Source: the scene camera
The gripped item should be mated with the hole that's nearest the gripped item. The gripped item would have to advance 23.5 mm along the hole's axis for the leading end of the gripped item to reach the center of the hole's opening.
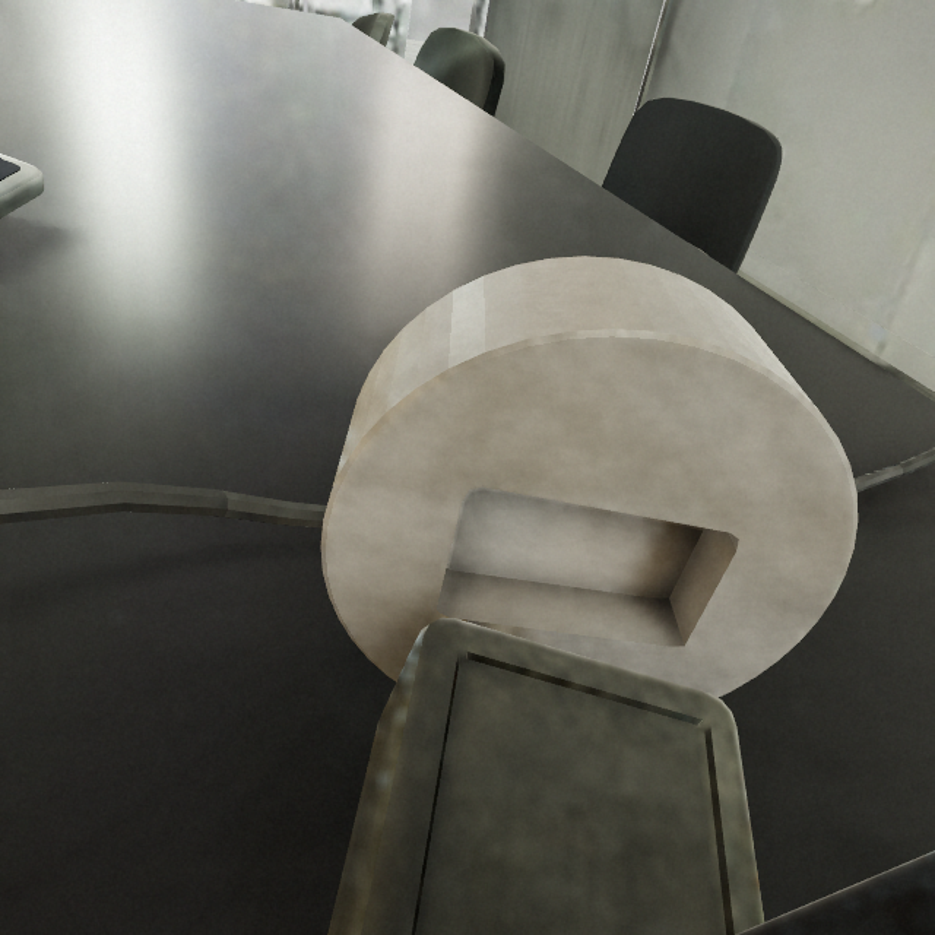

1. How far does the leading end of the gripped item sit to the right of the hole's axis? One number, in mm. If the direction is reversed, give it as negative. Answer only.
-9

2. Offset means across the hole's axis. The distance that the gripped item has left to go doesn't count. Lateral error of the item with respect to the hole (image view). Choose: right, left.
Left

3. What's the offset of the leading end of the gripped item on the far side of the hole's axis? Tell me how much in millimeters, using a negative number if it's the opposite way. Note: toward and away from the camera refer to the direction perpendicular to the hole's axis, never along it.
+3

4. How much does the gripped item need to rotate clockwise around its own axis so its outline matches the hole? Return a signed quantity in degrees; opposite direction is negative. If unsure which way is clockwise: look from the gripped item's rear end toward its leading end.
-6

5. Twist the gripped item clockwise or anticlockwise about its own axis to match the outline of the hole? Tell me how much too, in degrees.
anticlockwise, 6°

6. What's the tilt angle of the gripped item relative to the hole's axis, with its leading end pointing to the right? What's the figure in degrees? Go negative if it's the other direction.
+8

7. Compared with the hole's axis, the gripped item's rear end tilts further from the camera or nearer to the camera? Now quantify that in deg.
further, 8°

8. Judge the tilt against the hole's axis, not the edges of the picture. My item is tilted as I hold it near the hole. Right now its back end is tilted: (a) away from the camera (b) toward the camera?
a

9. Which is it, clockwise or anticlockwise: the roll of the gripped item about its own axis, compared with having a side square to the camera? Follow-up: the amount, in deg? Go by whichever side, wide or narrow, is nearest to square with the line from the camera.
clockwise, 20°

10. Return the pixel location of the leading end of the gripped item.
(550, 695)

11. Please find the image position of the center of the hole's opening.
(583, 575)

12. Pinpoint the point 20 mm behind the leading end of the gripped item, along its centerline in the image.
(544, 823)

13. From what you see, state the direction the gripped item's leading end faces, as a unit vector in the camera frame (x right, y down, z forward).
[0.13, -0.68, 0.72]

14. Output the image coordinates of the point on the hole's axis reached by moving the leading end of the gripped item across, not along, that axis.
(602, 677)

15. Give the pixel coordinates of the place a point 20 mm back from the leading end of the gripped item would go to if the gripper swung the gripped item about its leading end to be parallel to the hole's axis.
(563, 814)
